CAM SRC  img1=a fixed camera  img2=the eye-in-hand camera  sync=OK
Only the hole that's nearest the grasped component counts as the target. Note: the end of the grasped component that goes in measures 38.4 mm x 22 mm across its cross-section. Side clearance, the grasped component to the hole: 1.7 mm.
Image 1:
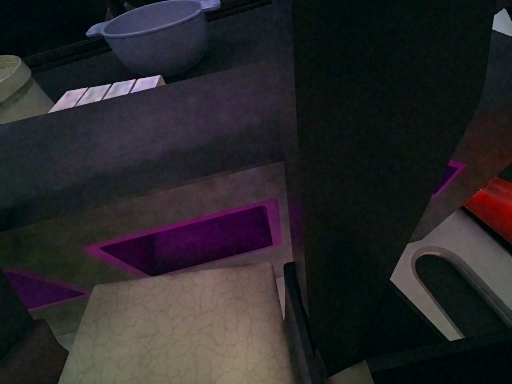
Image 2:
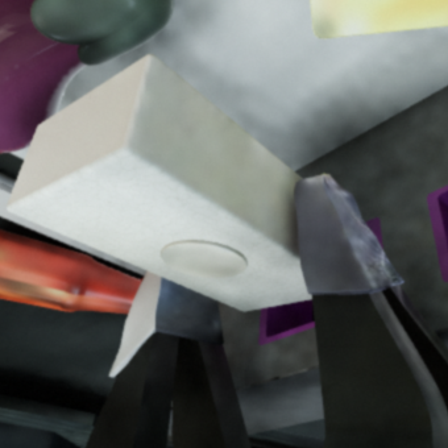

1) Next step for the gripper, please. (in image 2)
Tilt the grasped component's tail end 6.8 deg farther from the camera, pivoting on its leading end. Roll it 7.4 deg counterclockwise, as seen from its tail end. Move the grasped component 1.5 mm farther from the camera. Then slide it straight in.
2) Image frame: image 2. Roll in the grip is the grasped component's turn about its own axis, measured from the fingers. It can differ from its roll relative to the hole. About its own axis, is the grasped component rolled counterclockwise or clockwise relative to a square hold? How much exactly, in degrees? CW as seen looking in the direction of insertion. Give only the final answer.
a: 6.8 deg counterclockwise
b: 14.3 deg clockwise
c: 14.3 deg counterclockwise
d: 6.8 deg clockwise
d
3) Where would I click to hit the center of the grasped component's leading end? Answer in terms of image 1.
(196, 288)
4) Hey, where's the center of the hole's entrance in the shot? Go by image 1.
(200, 246)
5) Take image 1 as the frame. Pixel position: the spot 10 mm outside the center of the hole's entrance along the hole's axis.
(202, 281)
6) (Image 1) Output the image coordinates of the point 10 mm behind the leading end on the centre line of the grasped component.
(193, 334)
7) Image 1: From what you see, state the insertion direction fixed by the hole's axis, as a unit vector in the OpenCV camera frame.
[-0.21, -0.77, 0.60]
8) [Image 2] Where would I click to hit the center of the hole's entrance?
(317, 282)
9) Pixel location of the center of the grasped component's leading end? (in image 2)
(296, 267)
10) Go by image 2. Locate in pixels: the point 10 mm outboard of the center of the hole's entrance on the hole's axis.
(296, 269)
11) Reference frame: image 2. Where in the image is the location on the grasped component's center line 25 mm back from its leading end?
(240, 234)
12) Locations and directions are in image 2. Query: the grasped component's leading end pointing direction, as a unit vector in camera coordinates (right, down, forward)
[0.57, 0.40, 0.72]
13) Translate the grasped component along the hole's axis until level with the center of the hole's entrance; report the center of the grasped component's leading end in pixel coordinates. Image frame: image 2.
(320, 283)
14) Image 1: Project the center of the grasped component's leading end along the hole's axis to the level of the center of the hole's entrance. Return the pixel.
(194, 246)
